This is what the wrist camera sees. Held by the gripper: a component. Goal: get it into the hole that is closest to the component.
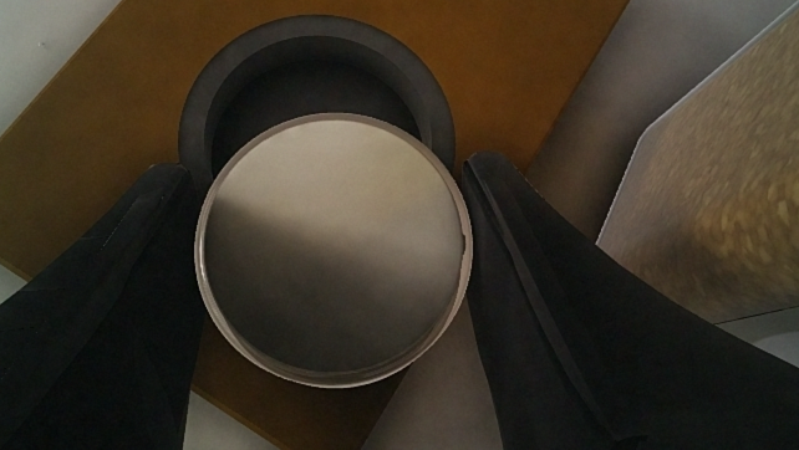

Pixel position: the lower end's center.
[338, 260]
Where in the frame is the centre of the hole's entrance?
[320, 137]
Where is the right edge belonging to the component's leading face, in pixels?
[460, 268]
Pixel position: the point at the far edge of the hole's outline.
[329, 36]
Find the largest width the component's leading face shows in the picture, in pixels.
248 px
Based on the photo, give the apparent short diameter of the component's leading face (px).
242 px
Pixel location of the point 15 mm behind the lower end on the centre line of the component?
[335, 243]
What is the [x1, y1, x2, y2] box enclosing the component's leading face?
[213, 144, 460, 387]
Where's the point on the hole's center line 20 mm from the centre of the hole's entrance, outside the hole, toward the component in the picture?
[321, 92]
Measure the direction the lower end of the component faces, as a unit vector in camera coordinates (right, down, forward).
[-0.06, 0.27, 0.96]
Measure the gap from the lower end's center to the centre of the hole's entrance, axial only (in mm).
6.9 mm
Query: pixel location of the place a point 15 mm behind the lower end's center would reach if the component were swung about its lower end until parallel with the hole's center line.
[342, 240]
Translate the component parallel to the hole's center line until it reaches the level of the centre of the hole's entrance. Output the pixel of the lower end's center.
[336, 268]
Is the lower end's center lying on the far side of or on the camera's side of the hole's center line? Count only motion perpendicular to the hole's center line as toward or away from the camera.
camera's side
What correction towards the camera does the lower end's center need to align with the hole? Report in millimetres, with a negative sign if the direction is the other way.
-23.1
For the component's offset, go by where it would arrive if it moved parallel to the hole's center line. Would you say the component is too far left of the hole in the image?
No
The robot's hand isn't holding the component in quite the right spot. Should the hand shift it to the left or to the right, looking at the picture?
It should shift it to the left.
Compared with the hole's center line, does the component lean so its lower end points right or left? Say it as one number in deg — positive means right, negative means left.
4
